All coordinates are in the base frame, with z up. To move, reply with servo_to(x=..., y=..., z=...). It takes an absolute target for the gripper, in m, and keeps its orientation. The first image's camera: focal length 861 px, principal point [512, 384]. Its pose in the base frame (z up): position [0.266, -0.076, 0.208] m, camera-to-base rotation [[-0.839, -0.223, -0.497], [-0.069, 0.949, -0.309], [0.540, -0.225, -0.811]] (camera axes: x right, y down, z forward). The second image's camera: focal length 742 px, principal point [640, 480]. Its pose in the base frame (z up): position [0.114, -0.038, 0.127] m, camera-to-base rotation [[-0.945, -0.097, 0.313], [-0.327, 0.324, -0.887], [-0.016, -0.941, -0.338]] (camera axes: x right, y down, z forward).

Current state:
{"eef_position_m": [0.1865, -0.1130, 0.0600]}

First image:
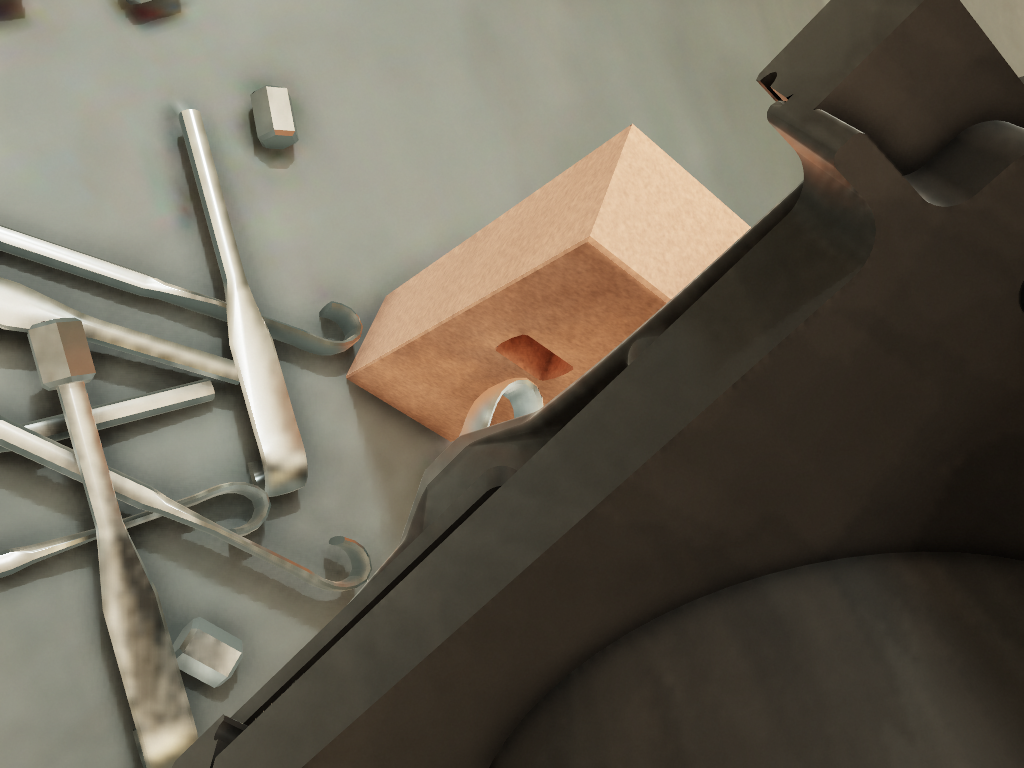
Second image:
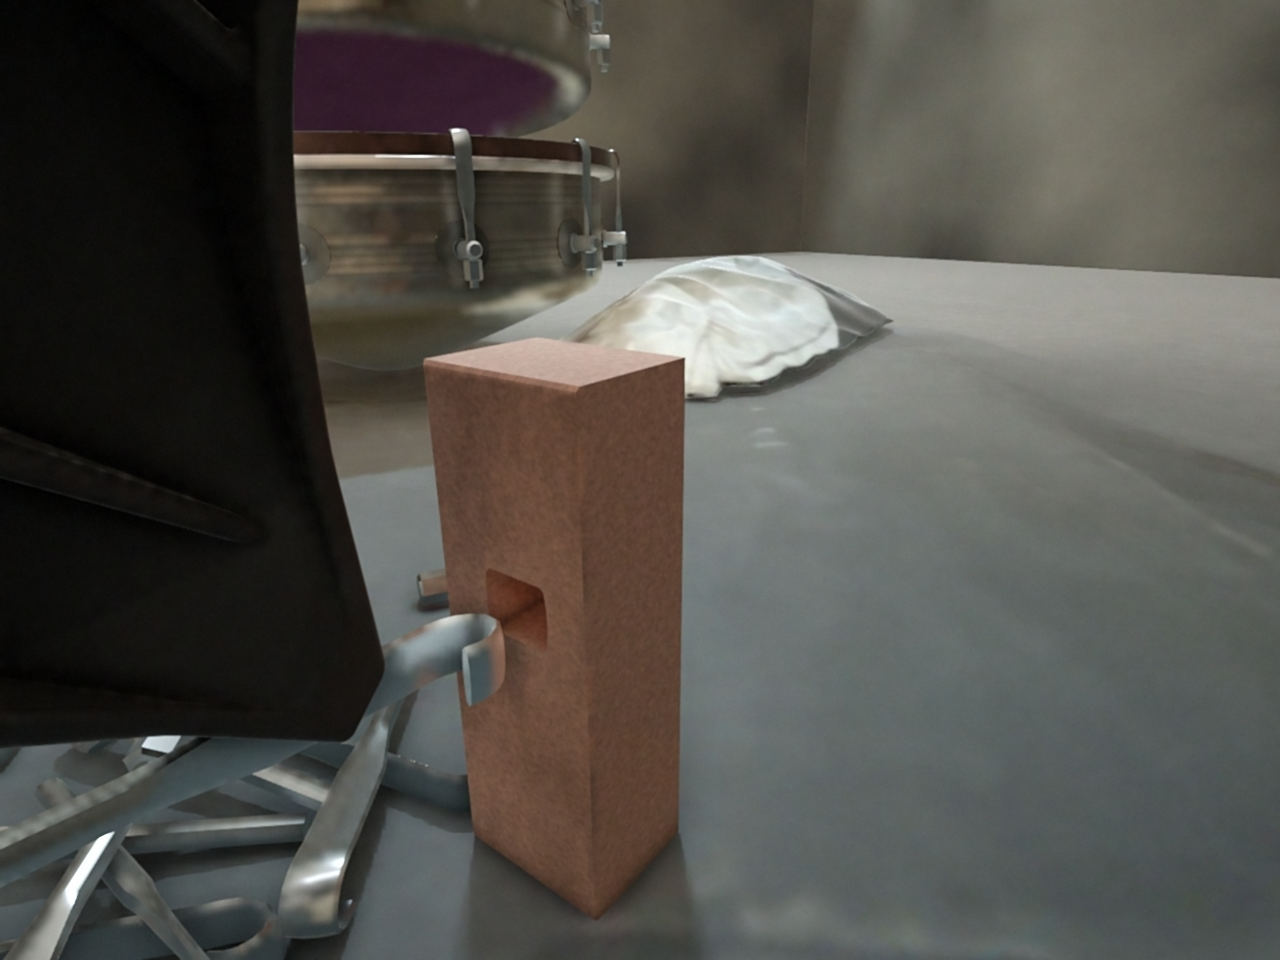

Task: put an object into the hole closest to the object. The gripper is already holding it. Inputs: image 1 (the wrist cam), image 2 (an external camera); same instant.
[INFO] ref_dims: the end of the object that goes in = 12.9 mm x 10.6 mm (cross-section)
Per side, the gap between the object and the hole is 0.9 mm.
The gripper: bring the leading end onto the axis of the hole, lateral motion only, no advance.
servo_to(x=0.1874, y=-0.1133, z=0.0634)

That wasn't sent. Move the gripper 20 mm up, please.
servo_to(x=0.1865, y=-0.1130, z=0.0800)
